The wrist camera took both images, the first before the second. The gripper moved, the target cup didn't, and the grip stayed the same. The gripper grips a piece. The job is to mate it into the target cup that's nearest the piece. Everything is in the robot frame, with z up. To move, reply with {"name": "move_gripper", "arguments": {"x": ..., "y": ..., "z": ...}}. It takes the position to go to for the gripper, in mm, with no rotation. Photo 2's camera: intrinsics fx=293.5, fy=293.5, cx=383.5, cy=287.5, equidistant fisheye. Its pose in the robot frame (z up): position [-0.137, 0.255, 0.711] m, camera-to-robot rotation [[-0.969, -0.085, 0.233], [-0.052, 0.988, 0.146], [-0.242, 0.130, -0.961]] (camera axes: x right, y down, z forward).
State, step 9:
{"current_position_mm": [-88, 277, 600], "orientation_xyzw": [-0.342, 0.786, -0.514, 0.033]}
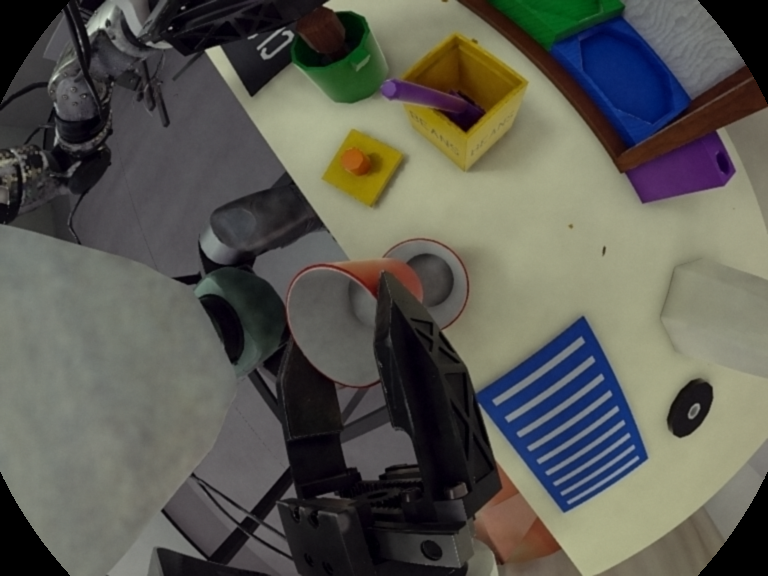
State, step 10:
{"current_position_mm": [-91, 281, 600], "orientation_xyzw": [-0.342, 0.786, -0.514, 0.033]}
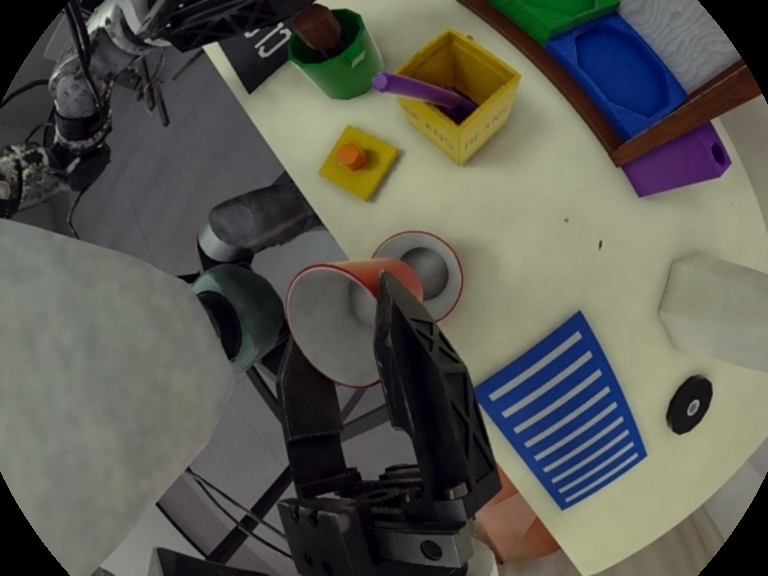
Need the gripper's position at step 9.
[-88, 277, 600]
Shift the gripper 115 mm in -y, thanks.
{"name": "move_gripper", "arguments": {"x": -91, "y": 166, "z": 600}}
